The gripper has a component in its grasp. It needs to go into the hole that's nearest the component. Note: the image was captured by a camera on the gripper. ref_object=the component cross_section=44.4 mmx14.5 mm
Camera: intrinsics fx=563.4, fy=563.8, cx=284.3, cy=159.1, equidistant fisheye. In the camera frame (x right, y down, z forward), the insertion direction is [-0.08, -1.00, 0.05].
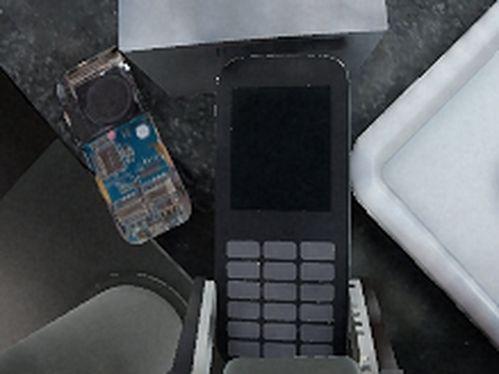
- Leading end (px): [284, 59]
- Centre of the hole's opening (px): [284, 47]
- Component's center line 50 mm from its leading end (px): [283, 209]
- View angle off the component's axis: 76.9°
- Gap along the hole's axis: 5.0 mm
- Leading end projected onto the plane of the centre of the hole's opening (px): [282, 44]

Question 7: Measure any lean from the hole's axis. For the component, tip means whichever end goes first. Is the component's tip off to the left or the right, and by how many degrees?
The right, 4.9°

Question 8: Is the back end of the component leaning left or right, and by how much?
Left, 4.9°

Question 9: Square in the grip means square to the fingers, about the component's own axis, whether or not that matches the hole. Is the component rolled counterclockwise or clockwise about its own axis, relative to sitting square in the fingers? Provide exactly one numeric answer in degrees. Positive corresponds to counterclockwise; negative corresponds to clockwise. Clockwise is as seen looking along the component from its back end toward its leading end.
8.7

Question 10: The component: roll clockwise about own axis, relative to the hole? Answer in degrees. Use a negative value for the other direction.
-8.2

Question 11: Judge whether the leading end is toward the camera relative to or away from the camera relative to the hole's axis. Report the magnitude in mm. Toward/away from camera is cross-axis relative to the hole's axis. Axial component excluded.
Can't tell exactly from this view: somewhere between 14.0 mm toward and 1.0 mm toward. I'd look again from closer, or from another side.
